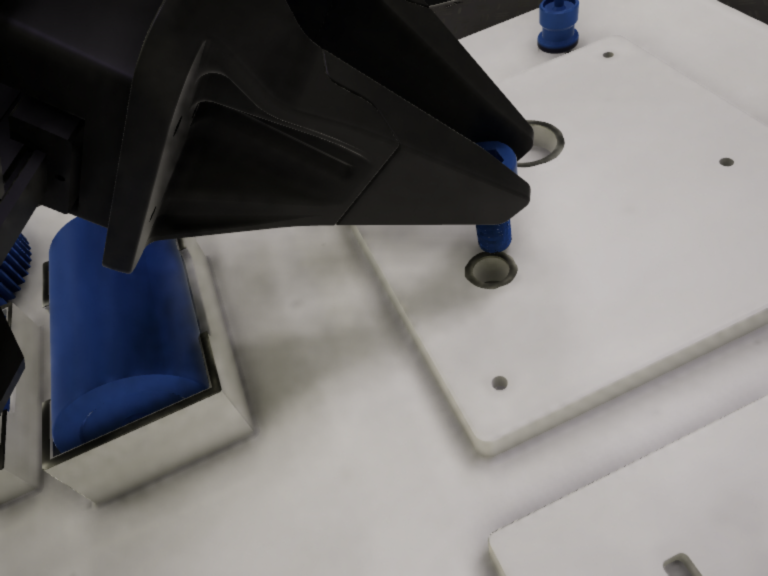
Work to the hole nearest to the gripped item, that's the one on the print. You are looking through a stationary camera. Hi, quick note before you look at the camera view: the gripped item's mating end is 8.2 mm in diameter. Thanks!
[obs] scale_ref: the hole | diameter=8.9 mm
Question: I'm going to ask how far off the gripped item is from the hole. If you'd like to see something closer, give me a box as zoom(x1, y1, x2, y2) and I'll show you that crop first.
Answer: zoom(420, 170, 550, 300)
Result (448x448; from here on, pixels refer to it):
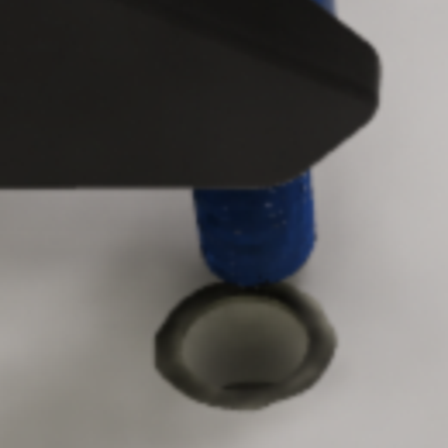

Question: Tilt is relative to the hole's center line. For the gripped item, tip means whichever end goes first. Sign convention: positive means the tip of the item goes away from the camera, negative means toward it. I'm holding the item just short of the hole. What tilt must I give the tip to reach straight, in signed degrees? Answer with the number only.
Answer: -6.3

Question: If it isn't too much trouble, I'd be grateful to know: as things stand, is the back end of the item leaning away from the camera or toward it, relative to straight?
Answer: Toward

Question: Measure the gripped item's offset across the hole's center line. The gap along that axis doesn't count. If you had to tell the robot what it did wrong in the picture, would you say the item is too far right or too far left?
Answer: I'd say it's too far right.

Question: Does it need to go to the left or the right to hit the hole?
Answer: left

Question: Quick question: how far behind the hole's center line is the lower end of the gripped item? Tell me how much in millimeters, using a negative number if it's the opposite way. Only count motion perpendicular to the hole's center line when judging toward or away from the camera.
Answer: 7.3

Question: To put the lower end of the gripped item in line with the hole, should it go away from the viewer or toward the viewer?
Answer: Toward
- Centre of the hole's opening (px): (244, 342)
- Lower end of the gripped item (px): (258, 243)
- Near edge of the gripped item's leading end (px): (261, 289)
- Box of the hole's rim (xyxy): [180, 295, 308, 390]
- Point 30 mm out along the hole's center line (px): (218, 16)
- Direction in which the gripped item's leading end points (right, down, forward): [0.22, 0.54, 0.81]
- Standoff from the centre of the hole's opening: 2.3 mm
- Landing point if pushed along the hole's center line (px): (259, 265)
